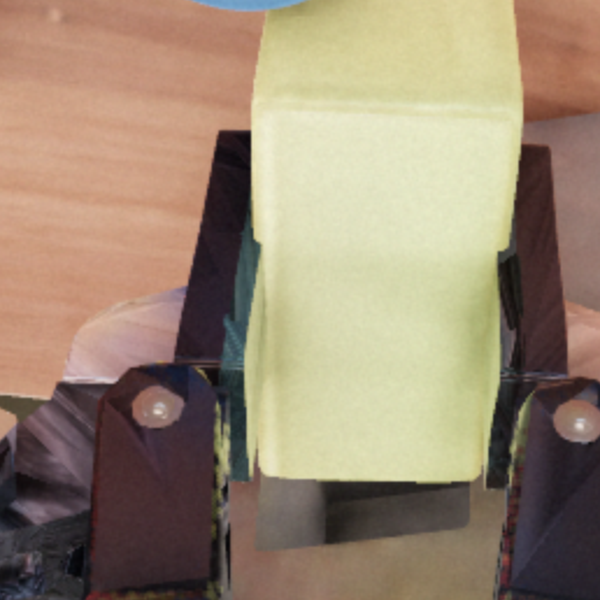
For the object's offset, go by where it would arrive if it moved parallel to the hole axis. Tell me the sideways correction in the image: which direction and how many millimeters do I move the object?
Left, 3 mm
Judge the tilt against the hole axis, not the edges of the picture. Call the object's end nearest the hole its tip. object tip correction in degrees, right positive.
14
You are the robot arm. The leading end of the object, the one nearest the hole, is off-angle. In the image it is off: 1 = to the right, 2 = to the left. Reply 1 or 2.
2
